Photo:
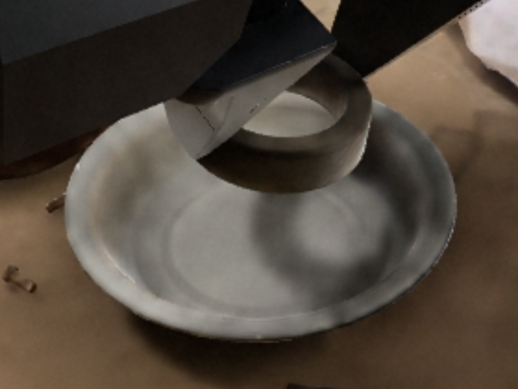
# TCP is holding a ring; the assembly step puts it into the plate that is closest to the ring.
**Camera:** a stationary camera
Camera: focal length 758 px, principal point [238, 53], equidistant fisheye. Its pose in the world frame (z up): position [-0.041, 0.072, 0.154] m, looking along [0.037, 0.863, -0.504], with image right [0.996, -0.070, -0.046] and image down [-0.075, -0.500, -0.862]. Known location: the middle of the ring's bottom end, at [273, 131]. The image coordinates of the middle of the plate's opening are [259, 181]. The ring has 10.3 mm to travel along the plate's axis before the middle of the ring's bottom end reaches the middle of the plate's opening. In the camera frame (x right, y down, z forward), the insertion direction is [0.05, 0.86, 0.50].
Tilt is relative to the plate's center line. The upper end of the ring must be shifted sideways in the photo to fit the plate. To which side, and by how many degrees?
Left, 6°

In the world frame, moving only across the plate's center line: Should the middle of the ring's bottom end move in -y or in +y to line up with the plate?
-y

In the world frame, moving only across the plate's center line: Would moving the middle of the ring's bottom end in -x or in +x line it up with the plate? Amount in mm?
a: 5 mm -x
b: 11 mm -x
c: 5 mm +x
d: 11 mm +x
a

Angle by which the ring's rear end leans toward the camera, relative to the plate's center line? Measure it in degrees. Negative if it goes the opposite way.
+4

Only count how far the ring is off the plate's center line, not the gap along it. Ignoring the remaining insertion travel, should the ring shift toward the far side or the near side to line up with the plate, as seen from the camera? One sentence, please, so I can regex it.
It should shift toward the near side.

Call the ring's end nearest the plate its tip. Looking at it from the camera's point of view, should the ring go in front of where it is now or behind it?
front

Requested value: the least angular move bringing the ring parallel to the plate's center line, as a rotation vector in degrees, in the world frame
[-4, -6, 0]

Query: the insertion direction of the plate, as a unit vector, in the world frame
[0.00, 0.00, -1.00]

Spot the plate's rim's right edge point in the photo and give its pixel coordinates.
[439, 173]

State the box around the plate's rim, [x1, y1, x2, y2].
[77, 83, 442, 324]

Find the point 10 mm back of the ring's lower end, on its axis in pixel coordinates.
[277, 101]

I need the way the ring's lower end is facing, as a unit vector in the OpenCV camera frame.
[-0.07, 0.83, 0.56]

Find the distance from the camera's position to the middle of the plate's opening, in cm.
20.3 cm

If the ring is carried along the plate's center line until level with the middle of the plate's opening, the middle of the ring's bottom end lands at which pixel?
[274, 161]

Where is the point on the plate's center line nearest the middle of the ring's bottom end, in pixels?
[257, 151]

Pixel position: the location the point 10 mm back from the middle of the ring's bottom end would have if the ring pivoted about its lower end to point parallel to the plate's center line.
[272, 100]

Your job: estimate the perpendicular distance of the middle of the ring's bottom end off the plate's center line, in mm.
10 mm

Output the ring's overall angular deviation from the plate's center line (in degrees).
7°
